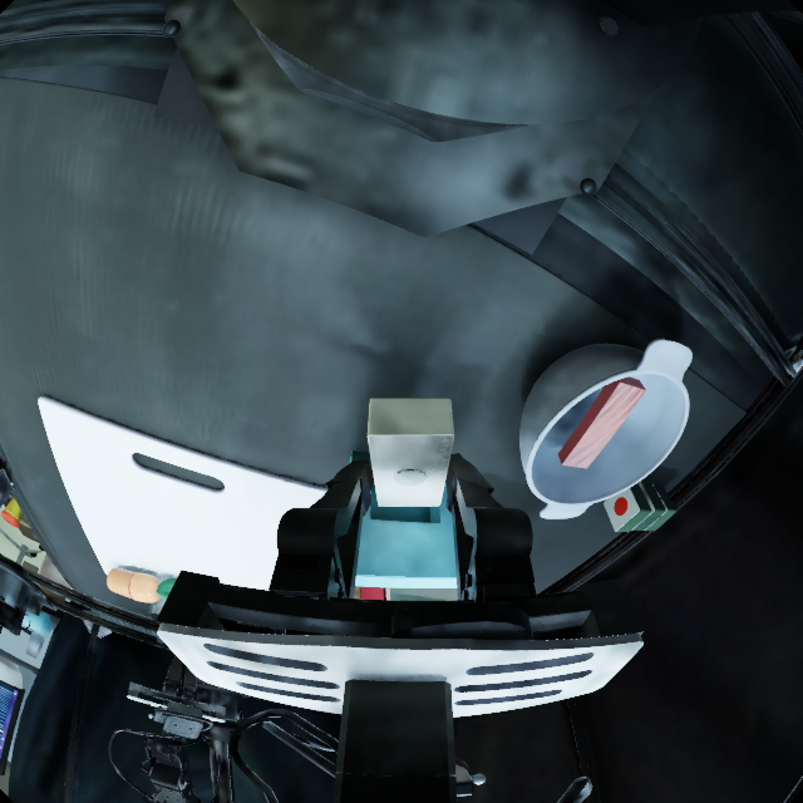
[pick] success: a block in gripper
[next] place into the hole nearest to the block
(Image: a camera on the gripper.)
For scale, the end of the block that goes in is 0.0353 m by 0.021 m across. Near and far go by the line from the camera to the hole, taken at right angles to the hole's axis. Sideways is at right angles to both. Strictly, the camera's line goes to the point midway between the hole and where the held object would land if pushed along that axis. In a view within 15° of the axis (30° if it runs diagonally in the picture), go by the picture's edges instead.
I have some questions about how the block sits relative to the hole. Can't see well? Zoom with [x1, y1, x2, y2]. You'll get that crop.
[310, 370, 500, 560]
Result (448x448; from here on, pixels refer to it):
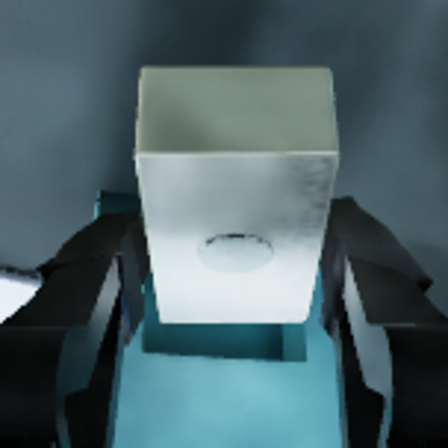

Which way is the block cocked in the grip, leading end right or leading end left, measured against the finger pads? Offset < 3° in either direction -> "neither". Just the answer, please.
neither

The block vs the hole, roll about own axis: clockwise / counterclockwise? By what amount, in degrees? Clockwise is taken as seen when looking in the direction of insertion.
1.1° clockwise

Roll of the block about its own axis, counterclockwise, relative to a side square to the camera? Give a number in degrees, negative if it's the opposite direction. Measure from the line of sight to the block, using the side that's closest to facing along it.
2.1

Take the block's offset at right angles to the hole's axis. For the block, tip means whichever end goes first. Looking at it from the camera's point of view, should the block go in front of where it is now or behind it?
front
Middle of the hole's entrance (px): (225, 309)
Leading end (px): (233, 285)
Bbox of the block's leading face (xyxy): [160, 247, 306, 323]
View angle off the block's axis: 27.5°
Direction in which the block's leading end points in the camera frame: [0.00, 0.65, 0.76]
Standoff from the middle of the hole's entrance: 6.7 mm
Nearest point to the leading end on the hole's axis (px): (231, 297)
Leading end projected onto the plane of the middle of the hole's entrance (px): (227, 296)
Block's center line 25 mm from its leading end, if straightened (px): (258, 236)
